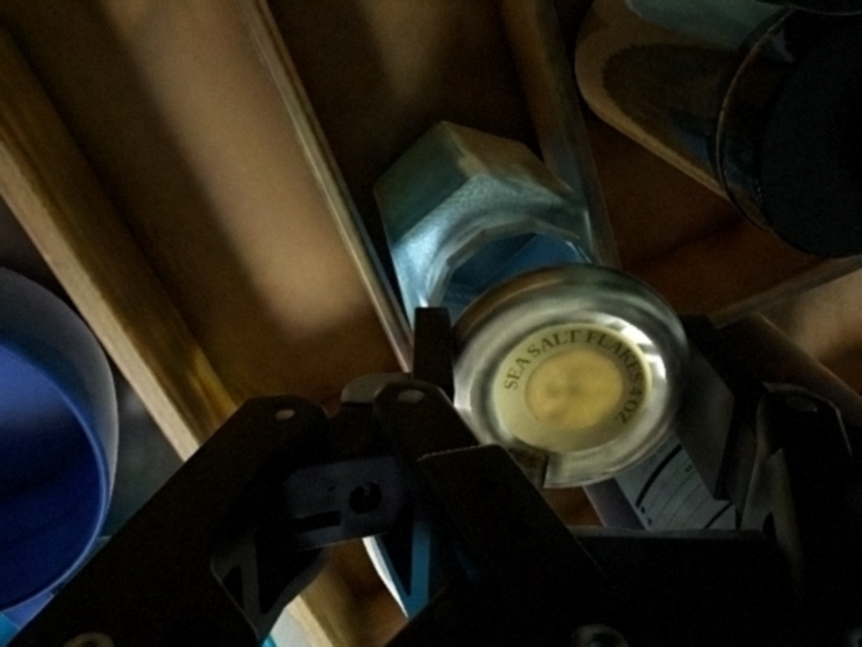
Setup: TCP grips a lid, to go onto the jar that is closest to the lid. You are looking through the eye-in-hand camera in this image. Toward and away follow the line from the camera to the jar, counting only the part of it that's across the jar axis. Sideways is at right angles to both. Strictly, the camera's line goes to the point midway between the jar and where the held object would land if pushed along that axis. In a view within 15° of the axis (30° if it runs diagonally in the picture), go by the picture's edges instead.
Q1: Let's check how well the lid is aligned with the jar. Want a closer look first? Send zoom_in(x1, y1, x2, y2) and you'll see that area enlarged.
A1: zoom_in(340, 150, 710, 520)
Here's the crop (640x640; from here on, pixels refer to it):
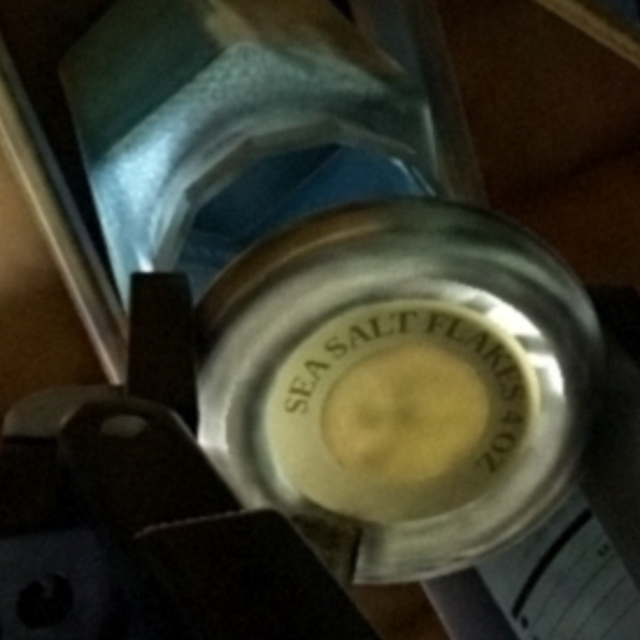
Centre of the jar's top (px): (315, 282)
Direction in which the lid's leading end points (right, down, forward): [-0.02, -0.50, 0.87]
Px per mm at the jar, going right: 7.5
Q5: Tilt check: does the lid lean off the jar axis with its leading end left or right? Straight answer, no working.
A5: Right
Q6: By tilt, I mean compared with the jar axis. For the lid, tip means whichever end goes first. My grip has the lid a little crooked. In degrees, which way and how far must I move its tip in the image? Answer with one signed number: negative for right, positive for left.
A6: 8.9°
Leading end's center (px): (384, 387)
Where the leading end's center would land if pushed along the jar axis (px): (318, 283)
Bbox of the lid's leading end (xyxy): [169, 193, 600, 554]
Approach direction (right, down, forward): [-0.18, -0.46, 0.87]
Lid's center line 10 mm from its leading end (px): (399, 437)
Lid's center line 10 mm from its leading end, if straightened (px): (413, 434)
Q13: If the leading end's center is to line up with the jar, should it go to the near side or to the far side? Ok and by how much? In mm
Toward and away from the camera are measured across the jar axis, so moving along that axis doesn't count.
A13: Near side, 0.3 mm
